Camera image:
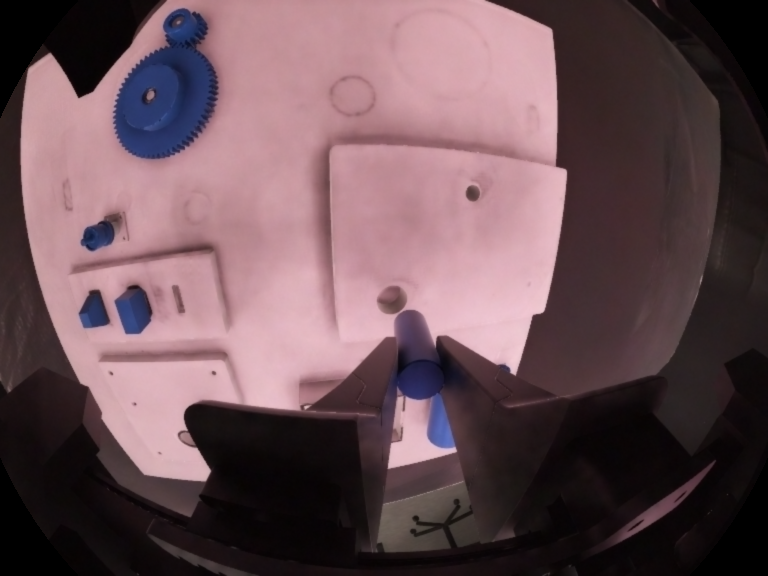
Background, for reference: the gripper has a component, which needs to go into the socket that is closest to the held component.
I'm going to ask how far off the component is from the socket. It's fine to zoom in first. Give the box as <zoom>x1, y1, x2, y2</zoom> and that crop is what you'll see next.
<zoom>330, 270, 490, 430</zoom>
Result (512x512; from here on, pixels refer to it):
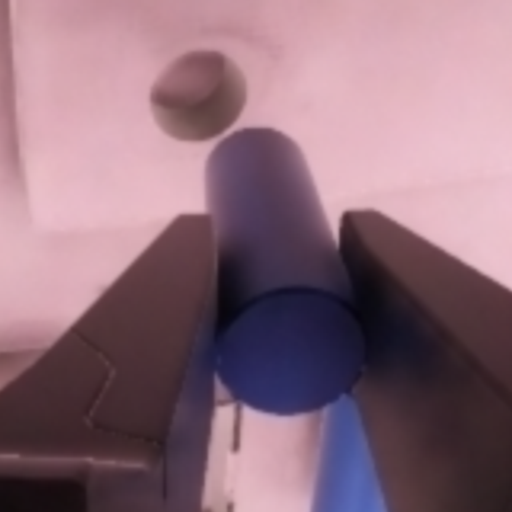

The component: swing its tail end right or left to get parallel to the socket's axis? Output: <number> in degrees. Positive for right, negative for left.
14

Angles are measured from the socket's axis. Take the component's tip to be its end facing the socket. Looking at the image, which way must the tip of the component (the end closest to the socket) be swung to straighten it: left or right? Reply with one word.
left

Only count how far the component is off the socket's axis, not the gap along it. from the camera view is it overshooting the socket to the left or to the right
to the right

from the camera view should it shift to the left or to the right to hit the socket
to the left

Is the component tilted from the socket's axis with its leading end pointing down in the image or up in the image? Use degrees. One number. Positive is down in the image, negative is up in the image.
8

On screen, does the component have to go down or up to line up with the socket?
Up

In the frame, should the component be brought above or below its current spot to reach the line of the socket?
Above

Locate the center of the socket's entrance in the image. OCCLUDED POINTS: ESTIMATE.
x=199, y=97

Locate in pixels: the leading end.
x=256, y=175

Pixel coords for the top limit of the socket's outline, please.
x=199, y=50

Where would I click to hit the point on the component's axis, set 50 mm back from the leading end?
x=292, y=356

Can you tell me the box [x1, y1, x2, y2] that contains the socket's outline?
[150, 50, 247, 141]

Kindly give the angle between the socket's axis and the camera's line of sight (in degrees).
29°

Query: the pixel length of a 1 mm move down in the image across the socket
5.3

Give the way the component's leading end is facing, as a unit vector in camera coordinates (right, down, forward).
[0.01, -0.25, 0.97]

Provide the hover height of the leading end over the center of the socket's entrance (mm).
24.2 mm

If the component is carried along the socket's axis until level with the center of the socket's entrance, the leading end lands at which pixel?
x=212, y=107

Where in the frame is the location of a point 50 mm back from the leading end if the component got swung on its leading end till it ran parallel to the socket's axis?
x=398, y=396
